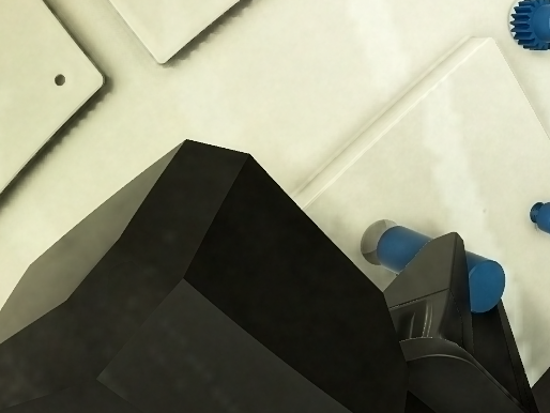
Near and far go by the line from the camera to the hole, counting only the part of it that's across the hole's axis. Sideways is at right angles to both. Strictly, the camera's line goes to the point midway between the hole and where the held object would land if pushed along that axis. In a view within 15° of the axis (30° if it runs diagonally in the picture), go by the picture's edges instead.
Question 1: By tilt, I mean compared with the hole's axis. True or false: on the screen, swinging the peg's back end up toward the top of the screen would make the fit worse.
True

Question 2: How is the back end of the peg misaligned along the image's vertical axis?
Tilted up

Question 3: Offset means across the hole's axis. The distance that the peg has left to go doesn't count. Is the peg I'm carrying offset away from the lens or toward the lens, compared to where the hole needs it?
It's offset away from the lens.
